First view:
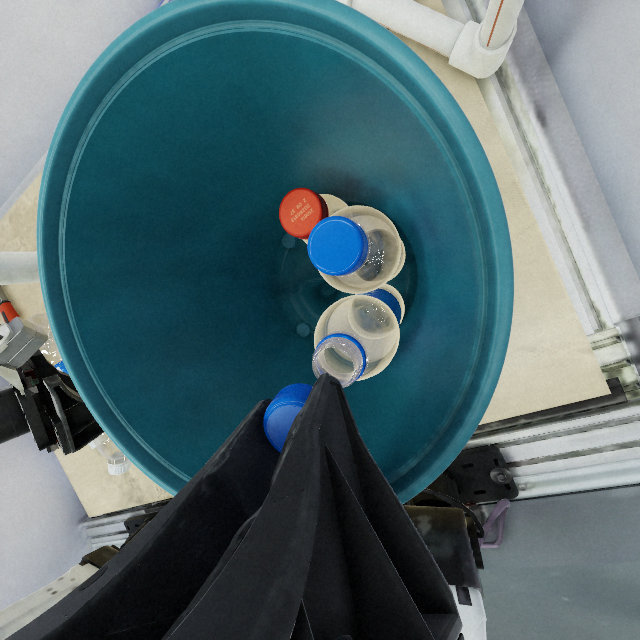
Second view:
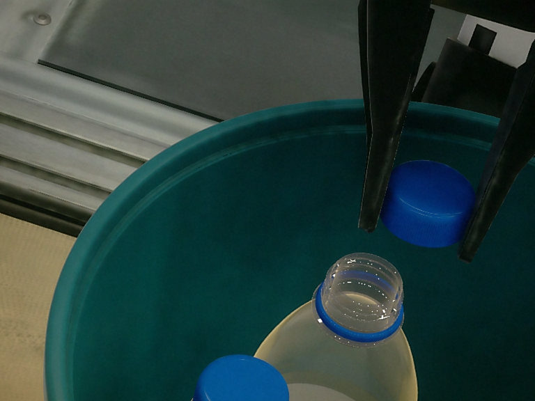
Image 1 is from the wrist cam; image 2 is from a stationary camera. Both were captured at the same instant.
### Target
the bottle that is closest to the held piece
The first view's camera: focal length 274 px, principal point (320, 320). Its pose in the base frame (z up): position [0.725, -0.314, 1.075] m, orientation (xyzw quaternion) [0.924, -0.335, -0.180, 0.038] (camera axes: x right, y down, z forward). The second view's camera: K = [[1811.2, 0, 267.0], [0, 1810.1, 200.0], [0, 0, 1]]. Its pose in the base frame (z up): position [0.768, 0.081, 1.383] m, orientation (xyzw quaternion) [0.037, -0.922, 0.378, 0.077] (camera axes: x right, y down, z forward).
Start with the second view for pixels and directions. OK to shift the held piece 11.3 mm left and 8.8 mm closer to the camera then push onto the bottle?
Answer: No. Swing the held piece's tail end 4° closer to the camera, pivoting on its leading end. Then make that move, and slide it straight on.
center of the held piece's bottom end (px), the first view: (304, 413)
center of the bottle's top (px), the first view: (333, 367)
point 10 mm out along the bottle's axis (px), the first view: (328, 374)
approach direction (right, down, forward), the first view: [0.31, -0.19, 0.93]
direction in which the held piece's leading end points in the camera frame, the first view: [0.25, -0.24, 0.94]
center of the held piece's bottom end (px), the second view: (423, 216)
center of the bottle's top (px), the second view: (367, 279)
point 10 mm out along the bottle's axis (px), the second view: (373, 259)
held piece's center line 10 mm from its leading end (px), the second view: (430, 193)
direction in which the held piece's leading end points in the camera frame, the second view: [-0.16, 0.74, 0.65]
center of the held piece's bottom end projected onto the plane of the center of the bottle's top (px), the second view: (404, 272)
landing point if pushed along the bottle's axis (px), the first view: (322, 388)

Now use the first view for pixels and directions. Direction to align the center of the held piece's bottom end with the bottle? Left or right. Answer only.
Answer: right

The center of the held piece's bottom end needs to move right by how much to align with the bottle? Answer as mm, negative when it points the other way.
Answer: 6.2

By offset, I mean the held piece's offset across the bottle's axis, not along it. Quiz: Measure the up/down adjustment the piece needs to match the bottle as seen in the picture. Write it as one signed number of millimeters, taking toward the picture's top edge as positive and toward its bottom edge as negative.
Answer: +12.9 mm
